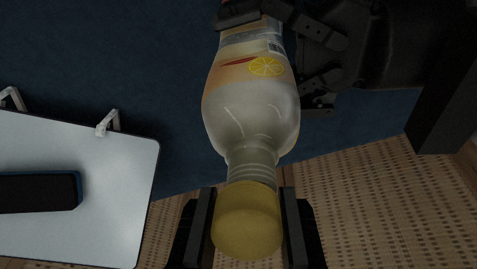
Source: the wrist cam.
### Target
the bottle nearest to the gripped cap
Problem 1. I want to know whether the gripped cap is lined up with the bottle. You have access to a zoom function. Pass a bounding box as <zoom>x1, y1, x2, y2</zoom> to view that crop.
<zoom>170, 139, 300, 269</zoom>
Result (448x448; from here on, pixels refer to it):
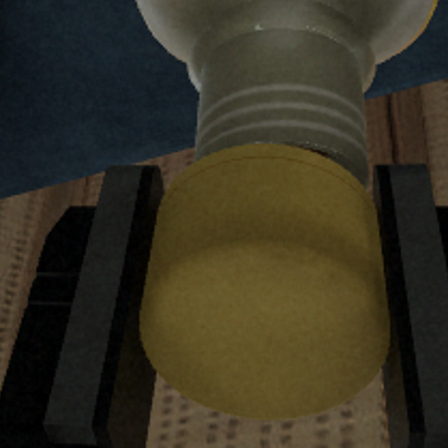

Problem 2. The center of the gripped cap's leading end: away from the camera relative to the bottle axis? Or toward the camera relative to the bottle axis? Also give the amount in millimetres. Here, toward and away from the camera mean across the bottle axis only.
2 mm toward

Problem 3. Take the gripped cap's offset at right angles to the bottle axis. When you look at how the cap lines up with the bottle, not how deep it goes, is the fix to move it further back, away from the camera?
Yes

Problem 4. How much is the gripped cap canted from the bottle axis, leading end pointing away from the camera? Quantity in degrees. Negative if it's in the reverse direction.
19.5

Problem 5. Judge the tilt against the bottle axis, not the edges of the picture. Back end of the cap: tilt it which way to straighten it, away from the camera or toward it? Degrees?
Away from the camera, 19.5°
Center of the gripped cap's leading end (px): (267, 230)
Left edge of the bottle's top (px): (192, 184)
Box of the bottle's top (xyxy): [192, 138, 370, 228]
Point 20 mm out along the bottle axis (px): (280, 324)
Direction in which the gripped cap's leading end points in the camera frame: [0.06, -0.47, 0.88]
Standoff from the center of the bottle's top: 8 mm
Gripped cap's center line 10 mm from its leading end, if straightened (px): (266, 302)
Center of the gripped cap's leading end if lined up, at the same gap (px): (280, 236)
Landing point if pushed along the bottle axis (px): (268, 180)
